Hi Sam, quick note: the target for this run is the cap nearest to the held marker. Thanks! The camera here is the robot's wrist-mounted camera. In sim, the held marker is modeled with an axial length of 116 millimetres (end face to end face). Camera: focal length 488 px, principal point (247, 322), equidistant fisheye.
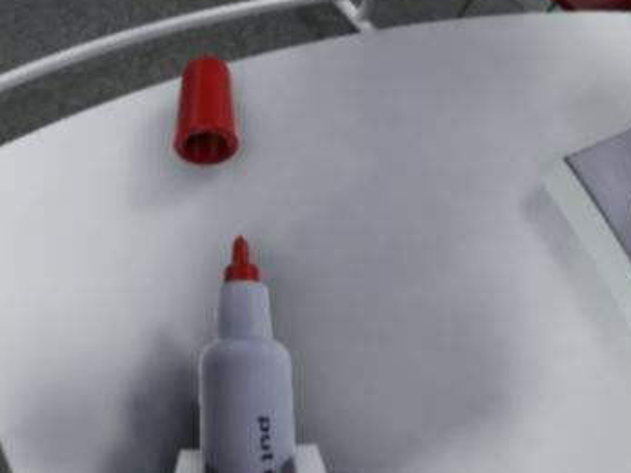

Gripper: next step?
Move the held marker 7.1 mm left and 6.7 mm away from the camera. Then slide it straight in.
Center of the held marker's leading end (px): (240, 234)
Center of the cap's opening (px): (206, 147)
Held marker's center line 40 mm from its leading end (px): (247, 431)
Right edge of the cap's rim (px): (229, 147)
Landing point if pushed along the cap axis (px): (235, 129)
